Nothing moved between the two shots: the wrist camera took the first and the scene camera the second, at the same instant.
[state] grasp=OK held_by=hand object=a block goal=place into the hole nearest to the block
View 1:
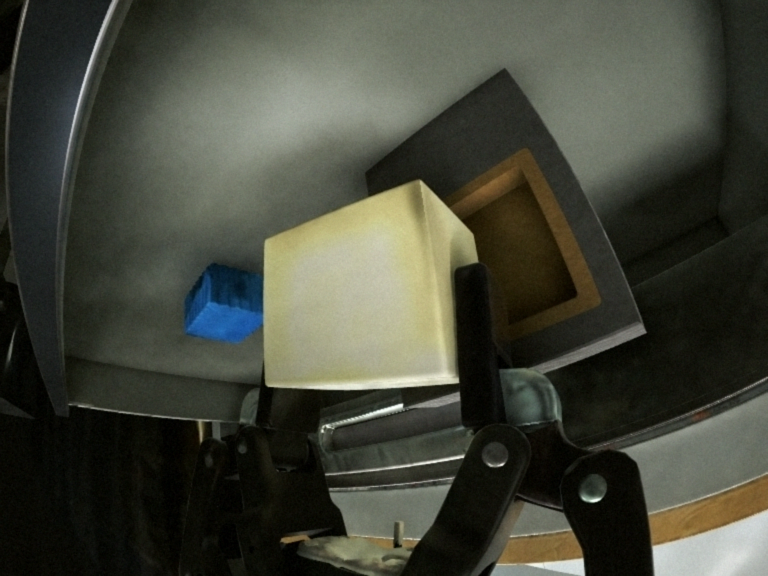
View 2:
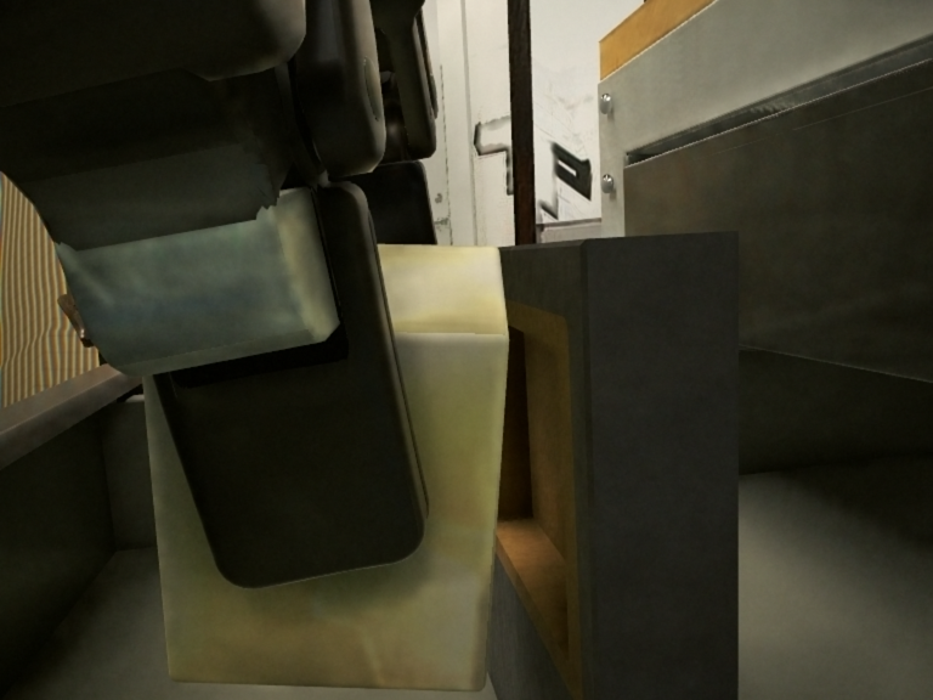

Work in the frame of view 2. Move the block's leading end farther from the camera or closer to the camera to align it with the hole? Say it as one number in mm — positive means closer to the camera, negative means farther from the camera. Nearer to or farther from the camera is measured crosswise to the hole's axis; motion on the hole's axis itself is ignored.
-26

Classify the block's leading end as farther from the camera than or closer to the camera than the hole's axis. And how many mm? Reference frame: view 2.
26 mm closer

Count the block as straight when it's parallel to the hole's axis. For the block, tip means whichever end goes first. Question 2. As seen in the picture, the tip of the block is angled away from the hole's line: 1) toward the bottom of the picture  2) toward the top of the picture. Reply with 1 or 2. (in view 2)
1

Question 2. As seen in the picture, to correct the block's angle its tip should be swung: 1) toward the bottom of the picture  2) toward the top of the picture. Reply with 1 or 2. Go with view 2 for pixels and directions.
2

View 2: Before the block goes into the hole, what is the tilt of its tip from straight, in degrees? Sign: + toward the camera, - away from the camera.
+9.3°

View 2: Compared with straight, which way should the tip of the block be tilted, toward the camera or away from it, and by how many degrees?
Away from the camera, 9.3°

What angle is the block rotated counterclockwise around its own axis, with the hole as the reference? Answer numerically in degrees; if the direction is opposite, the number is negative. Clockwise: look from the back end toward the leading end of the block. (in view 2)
-9.6

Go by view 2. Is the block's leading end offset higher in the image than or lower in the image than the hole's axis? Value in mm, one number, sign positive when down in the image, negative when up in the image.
-4
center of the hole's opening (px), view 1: [472, 263]
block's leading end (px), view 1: [407, 317]
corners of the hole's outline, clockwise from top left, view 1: [396, 241], [520, 162], [578, 295], [419, 361]
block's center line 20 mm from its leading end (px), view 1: [375, 307]
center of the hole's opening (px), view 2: [514, 453]
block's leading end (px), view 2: [494, 427]
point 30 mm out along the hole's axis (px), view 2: [351, 471]
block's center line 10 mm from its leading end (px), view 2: [426, 424]
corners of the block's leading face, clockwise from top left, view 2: [500, 245], [511, 324], [485, 696], [485, 479]
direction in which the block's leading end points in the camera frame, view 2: [1.00, 0.05, -0.01]
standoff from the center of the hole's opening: 9 mm
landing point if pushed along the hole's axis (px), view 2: [550, 422]
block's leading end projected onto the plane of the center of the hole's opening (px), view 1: [424, 322]

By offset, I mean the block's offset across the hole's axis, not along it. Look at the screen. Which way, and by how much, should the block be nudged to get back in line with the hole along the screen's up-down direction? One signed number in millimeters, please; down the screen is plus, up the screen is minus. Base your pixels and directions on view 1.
-24 mm

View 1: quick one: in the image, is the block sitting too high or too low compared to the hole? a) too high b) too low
b
